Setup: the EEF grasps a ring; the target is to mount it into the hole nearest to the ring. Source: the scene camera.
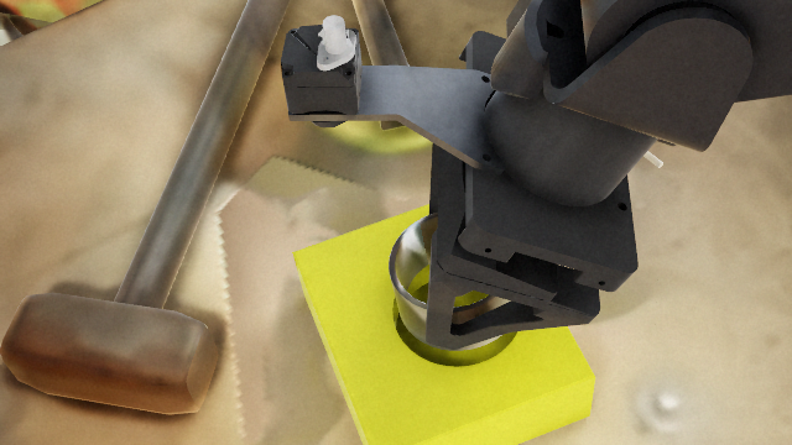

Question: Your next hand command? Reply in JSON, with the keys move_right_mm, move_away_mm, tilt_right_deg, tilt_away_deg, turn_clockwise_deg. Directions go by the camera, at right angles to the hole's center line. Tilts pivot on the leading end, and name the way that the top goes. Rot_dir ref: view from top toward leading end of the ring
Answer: {"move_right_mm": -1.4, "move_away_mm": -2.8, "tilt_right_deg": 4, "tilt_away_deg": -4, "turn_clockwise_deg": 0}

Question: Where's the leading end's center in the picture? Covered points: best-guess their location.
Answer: x=460, y=298

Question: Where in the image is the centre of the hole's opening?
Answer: x=457, y=308

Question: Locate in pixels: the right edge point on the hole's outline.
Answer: x=522, y=305

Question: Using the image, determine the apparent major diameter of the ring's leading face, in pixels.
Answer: 124

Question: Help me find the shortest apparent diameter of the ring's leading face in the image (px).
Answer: 101

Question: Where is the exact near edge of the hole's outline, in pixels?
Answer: x=461, y=366

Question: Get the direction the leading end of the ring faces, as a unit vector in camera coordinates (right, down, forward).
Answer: [0.15, 0.63, 0.76]

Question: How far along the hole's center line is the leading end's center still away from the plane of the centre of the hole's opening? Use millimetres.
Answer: 4.1 mm

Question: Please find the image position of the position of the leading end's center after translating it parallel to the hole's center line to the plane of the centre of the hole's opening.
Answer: x=460, y=303

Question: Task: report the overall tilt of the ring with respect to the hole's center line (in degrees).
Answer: 6
